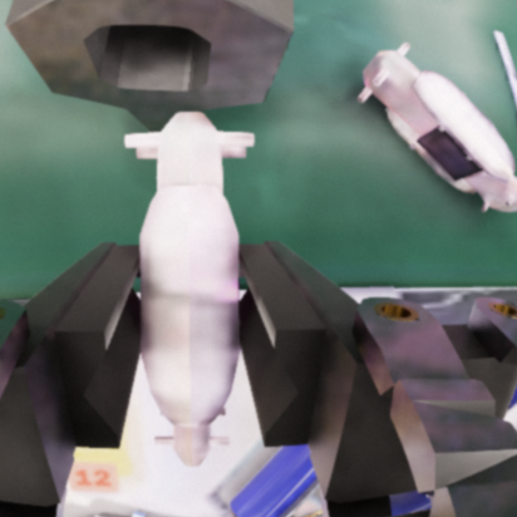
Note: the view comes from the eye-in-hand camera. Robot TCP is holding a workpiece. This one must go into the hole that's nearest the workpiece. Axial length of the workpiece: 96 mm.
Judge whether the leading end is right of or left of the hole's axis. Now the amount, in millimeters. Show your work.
Leading end at (190, 118), hole at (149, 61)
Gap along the axis ≈ 15.3 mm
Pushed straight in, it lands at (195, 69)
Its miss has a component of 46.6 px right
Scale that way ≈ 3.74 px/mm
Offset = 46.6 / 3.74 = 12.5 mm
Answer: Right, 12.5 mm

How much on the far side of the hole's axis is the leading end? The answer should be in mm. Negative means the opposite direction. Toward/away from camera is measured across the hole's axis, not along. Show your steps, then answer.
Leading end at (190, 118), hole at (149, 61)
Gap along the axis ≈ 15.3 mm
Pushed straight in, it lands at (195, 69)
Its miss has a component of 3.7 px farther from the camera
Scale that way ≈ 1.84 px/mm
Offset = 3.7 / 1.84 = 2.0 mm
Answer: +2.0

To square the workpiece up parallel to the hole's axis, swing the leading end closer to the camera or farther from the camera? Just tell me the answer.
Farther

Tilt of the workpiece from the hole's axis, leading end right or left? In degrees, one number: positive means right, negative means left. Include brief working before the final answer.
Leading end at (190, 118)
50 mm back along its center line: (191, 307)
If it were straight, that would be at (173, 311)
The difference has a component of 20.0 px right
At about 3.9 px/mm, that's 20.0 / 3.9 = 5.1 mm
Its rear end leans asin(5.1 / 50) = 6° that way, so its leading end points left
Answer: -6

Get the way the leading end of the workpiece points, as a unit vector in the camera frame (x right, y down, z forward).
[0.00, -0.98, -0.21]

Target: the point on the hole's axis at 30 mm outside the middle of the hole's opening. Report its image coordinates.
(135, 164)
